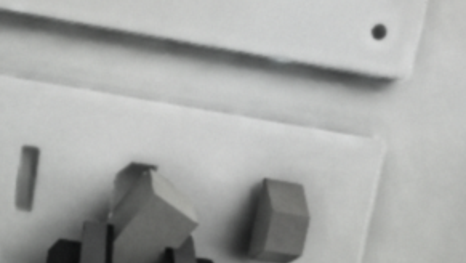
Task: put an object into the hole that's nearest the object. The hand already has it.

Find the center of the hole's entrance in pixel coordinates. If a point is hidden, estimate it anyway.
(131, 199)
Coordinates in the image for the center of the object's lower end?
(141, 200)
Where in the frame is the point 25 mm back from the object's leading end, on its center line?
(146, 242)
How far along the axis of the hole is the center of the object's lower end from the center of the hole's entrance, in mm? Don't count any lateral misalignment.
Hard to tell from nearly end-on: probably 0 to 13 mm. A side view would settle it.
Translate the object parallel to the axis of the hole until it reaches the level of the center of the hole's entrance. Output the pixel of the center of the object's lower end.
(140, 197)
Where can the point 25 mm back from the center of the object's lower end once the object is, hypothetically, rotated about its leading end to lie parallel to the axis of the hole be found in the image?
(145, 218)
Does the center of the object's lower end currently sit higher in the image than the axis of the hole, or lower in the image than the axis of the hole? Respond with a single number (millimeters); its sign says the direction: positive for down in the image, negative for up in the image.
-0.5
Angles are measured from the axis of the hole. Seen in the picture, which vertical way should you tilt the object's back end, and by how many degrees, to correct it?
Up, 12.7°
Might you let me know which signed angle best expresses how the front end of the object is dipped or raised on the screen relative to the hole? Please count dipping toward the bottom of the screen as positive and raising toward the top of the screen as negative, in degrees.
-12.7°
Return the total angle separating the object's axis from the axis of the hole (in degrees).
12.7°
